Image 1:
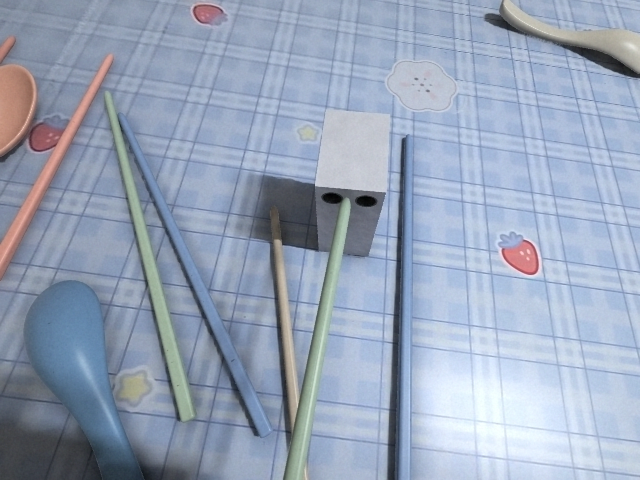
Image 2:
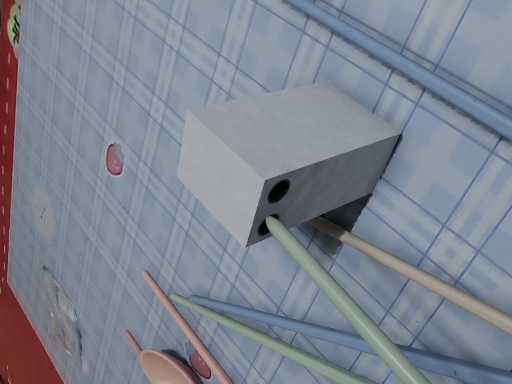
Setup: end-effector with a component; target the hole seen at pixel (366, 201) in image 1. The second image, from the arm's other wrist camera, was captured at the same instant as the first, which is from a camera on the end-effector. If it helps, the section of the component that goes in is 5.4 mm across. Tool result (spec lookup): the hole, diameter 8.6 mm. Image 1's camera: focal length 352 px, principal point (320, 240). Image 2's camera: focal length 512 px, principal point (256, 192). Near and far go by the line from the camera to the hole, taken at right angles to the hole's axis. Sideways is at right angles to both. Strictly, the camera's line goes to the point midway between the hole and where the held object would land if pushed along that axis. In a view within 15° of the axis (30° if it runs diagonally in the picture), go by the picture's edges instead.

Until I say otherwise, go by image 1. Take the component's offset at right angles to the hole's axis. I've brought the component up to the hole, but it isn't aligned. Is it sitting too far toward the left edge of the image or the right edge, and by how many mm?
The left edge, 8.8 mm
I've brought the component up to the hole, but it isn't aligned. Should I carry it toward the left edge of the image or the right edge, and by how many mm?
The right edge, 8.8 mm
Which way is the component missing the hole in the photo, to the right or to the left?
It's missing it to the left.
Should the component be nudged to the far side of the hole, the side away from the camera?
Yes
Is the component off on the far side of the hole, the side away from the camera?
No
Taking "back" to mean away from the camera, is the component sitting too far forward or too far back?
too far forward
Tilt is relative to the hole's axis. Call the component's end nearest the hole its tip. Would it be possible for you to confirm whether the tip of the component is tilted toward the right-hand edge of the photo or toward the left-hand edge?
It is tilted toward the right-hand edge.
